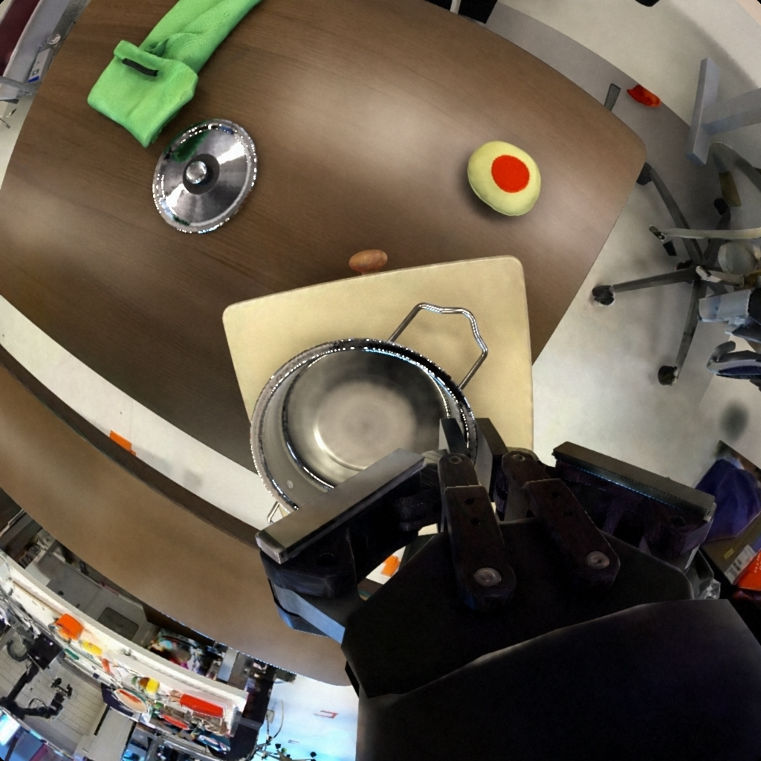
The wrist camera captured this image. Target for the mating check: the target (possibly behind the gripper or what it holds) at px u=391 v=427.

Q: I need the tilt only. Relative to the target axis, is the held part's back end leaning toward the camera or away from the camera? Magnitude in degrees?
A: toward, 0.2 degrees

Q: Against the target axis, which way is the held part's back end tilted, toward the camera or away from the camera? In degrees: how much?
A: toward, 0.2 degrees
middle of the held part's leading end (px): x=365, y=425
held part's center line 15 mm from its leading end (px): x=363, y=439
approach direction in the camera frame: [0.03, -0.31, 0.95]
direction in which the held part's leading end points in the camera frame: [0.03, -0.30, 0.95]
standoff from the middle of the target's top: 2 mm
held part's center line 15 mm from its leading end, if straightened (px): x=363, y=439
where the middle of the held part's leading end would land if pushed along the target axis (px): x=366, y=423
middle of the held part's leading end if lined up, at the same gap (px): x=391, y=429
